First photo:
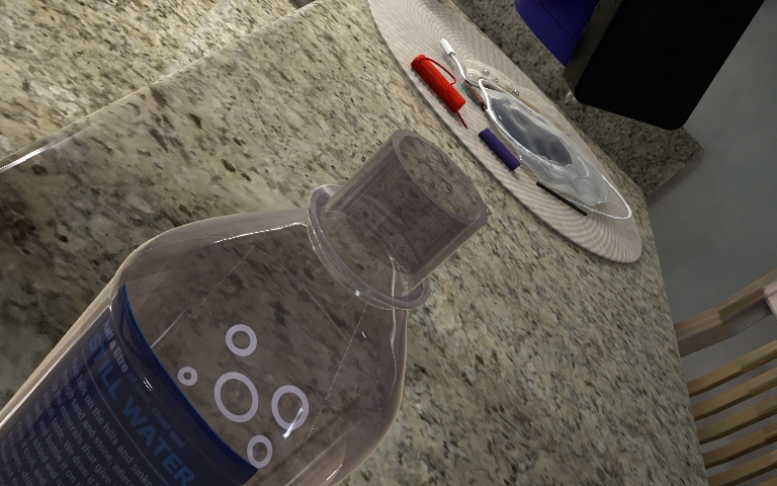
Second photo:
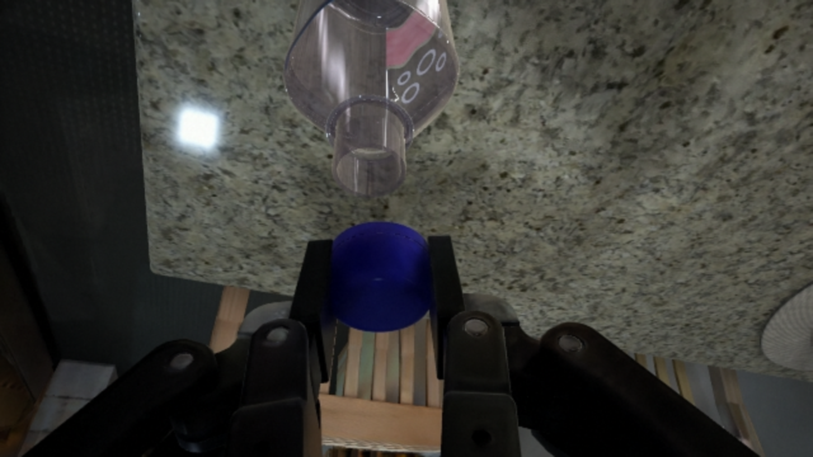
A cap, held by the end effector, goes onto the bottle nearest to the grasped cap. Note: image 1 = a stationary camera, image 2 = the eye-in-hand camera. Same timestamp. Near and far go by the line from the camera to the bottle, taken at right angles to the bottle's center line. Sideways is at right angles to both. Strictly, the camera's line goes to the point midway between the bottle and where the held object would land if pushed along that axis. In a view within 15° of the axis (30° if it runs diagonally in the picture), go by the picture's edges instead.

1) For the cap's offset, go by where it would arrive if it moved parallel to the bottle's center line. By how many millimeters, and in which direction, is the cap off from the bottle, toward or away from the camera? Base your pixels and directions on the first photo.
4.6 mm away from the camera
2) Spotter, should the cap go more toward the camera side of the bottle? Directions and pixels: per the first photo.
Yes
